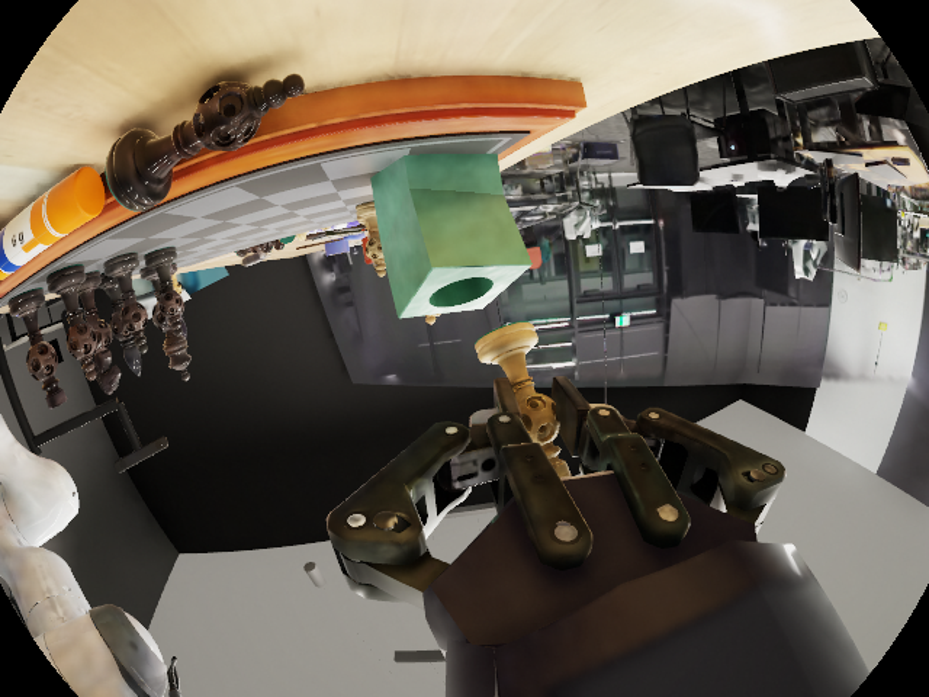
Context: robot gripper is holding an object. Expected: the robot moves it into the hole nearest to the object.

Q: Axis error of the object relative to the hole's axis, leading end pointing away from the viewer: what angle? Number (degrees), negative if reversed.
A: 3
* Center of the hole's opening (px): (461, 293)
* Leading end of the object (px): (503, 333)
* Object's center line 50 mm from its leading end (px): (538, 432)
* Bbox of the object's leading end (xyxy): [474, 320, 532, 346]
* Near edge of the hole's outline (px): (456, 281)
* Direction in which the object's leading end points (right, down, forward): [-0.30, -0.92, 0.26]
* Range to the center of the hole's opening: 18.2 cm
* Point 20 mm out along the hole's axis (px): (472, 329)
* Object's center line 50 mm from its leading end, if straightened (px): (535, 433)
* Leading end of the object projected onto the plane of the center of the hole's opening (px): (486, 284)
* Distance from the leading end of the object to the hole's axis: 1.37 cm
